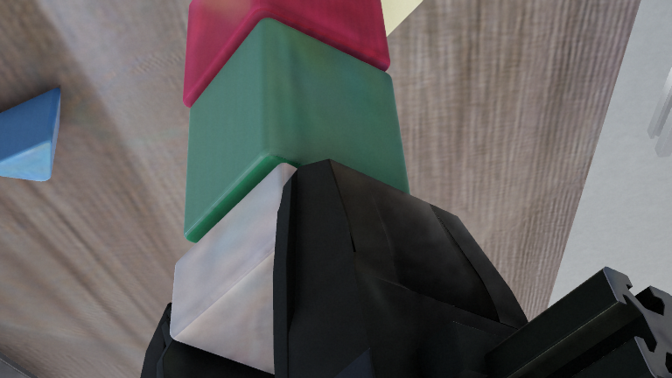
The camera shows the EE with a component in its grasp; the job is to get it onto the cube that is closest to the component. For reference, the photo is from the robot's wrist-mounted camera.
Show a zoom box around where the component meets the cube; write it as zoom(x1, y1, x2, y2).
zoom(130, 18, 490, 378)
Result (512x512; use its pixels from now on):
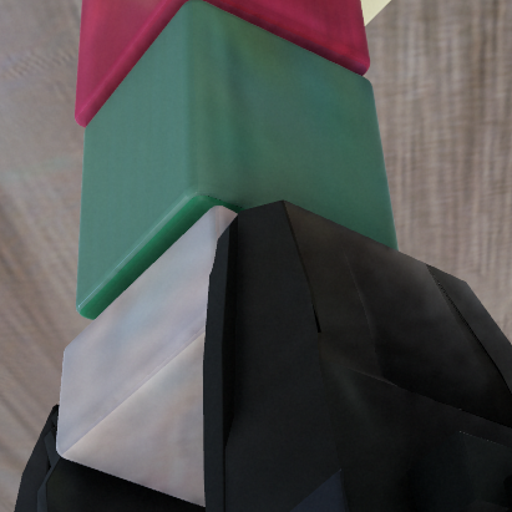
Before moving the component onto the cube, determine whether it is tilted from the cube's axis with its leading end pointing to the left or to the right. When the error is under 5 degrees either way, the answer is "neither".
neither
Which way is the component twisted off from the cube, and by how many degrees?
Clockwise, 6°
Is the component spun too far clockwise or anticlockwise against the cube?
clockwise
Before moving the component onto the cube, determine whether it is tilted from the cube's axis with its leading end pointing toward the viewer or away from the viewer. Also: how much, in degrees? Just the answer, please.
11 degrees away
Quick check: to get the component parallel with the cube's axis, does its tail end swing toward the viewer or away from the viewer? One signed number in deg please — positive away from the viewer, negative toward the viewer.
11
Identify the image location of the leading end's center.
(241, 327)
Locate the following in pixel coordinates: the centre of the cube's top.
(237, 292)
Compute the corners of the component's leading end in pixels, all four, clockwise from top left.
(60, 345), (215, 196), (419, 309), (260, 429)
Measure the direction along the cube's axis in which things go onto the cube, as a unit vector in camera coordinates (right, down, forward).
[-0.09, -0.82, 0.56]
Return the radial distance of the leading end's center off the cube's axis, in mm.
0.2
